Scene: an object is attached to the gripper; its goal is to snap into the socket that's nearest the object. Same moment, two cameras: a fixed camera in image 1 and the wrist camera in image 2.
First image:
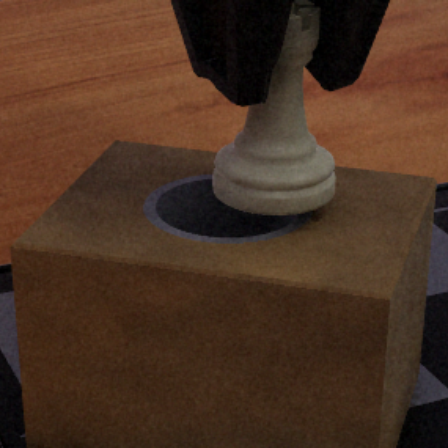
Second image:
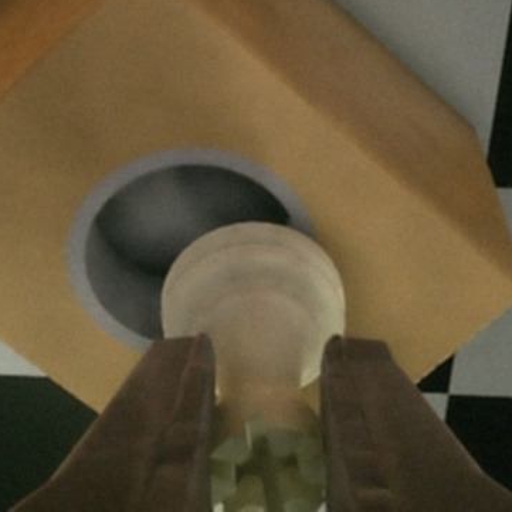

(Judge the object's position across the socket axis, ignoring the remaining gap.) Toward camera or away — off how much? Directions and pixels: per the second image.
3 mm away from the camera.
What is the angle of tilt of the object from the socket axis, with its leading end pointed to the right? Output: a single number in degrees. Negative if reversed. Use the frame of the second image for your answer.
0
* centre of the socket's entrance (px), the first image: (228, 206)
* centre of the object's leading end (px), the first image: (273, 191)
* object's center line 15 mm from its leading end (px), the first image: (276, 93)
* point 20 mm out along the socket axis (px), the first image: (229, 75)
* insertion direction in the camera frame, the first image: [-0.01, 0.87, 0.50]
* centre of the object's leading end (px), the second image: (252, 298)
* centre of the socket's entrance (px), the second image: (192, 257)
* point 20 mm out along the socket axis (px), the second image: (193, 380)
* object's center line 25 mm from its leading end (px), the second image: (265, 462)
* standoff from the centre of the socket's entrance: 2 mm
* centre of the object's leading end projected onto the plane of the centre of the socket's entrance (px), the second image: (251, 284)
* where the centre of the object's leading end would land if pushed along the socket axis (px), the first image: (273, 207)
